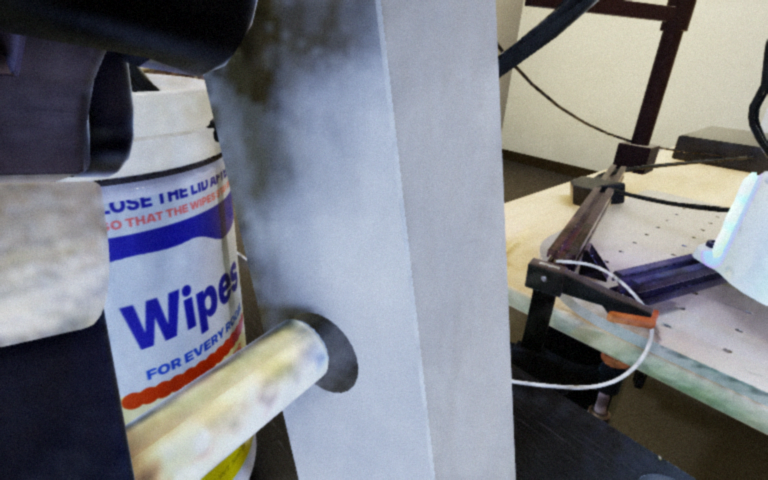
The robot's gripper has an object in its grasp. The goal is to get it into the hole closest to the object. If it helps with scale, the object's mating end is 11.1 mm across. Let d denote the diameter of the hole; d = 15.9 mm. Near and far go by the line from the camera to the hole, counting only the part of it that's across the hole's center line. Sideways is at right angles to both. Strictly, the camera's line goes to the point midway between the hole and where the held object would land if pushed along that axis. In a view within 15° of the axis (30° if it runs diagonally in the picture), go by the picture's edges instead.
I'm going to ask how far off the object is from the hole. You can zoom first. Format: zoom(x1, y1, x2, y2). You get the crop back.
zoom(80, 150, 410, 480)
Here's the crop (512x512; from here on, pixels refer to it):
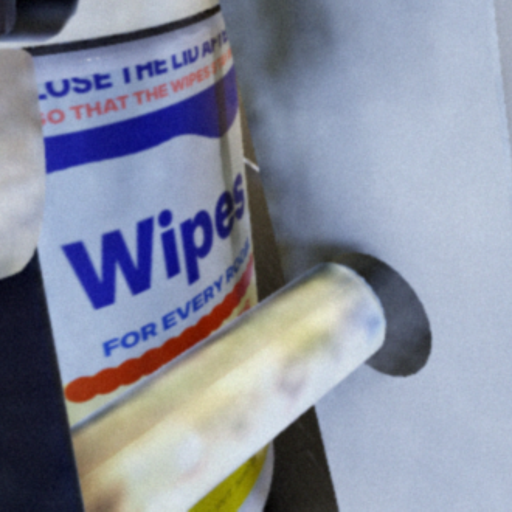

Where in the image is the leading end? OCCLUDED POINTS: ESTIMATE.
(353, 302)

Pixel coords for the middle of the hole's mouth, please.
(374, 315)

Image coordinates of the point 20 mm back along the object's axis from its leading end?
(185, 427)

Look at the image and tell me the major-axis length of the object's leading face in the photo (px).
103 px

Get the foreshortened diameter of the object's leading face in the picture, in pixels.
52 px

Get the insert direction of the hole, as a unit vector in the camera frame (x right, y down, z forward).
[0.52, -0.32, 0.79]

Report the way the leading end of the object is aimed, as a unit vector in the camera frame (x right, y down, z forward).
[0.60, -0.37, 0.71]

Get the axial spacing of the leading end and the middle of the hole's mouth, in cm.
0.32 cm

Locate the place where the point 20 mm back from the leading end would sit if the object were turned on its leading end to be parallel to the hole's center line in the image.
(196, 423)

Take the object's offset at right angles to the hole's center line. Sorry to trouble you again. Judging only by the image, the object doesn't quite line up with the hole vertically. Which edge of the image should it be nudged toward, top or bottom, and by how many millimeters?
Bottom, 2.6 mm

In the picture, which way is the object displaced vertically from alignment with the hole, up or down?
Up

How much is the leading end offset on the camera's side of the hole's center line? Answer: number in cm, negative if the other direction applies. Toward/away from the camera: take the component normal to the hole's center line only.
0.28

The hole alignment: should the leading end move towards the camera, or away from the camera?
away

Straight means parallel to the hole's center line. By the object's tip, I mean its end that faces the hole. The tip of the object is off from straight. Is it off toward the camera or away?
toward
